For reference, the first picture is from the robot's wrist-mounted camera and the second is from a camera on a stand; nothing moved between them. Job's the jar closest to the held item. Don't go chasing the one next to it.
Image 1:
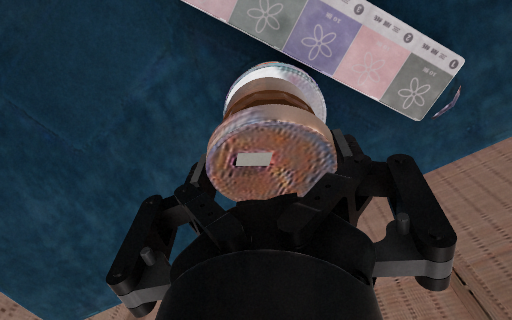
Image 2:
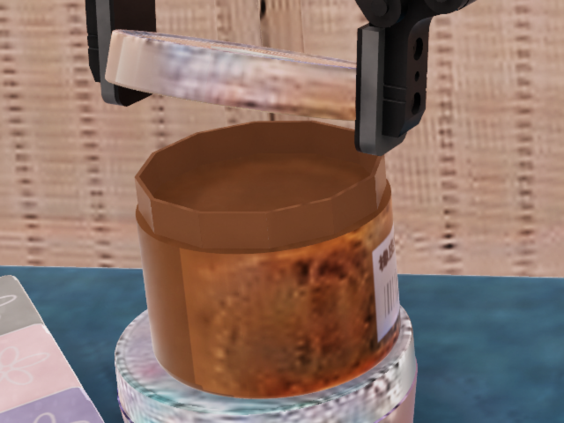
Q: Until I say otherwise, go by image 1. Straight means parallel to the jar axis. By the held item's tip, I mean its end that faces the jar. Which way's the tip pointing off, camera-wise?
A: Toward the camera.
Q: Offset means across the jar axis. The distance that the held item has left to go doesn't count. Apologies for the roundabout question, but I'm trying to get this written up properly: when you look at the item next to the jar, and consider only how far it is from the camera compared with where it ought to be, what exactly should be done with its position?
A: Move it farther from the camera
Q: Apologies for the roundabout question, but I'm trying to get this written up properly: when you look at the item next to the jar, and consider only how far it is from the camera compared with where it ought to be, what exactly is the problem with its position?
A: It's too close to the camera
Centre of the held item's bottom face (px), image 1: (270, 154)
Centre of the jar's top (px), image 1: (270, 146)
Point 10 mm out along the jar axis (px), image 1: (270, 152)
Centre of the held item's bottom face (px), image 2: (244, 99)
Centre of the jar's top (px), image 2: (259, 163)
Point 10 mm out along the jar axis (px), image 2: (256, 133)
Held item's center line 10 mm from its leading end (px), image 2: (249, 65)
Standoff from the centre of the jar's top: 22.6 mm
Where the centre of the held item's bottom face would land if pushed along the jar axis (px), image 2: (251, 169)
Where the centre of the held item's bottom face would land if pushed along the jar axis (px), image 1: (269, 141)
